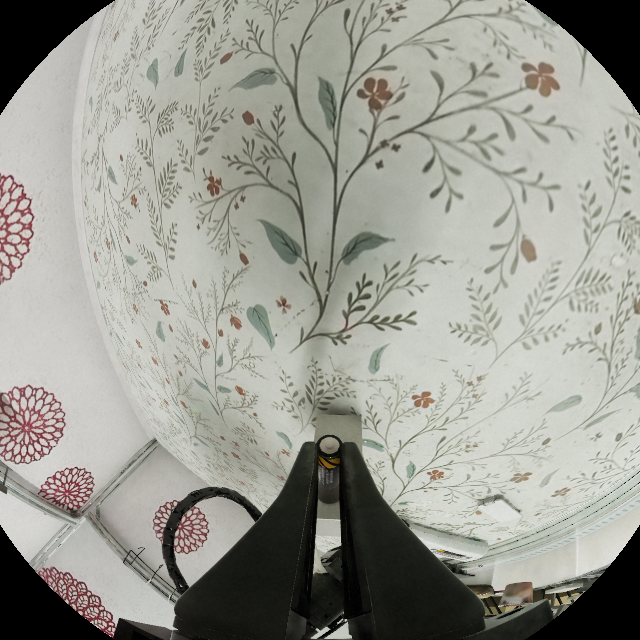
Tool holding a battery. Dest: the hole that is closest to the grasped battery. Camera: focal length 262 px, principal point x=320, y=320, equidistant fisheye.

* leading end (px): x=329, y=480
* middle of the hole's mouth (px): x=329, y=491
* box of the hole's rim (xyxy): [315, 480, 343, 504]
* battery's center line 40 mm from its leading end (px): x=329, y=448
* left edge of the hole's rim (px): x=315, y=491
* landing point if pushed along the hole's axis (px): x=328, y=491
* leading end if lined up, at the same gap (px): x=329, y=480

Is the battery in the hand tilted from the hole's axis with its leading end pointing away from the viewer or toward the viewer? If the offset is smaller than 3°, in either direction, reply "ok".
away

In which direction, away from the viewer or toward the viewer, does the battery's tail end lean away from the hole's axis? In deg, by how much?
toward, 6°

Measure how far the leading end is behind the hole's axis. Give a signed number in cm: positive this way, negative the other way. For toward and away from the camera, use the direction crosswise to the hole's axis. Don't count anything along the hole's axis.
0.01

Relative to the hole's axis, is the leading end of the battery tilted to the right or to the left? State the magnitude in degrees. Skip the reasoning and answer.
0°
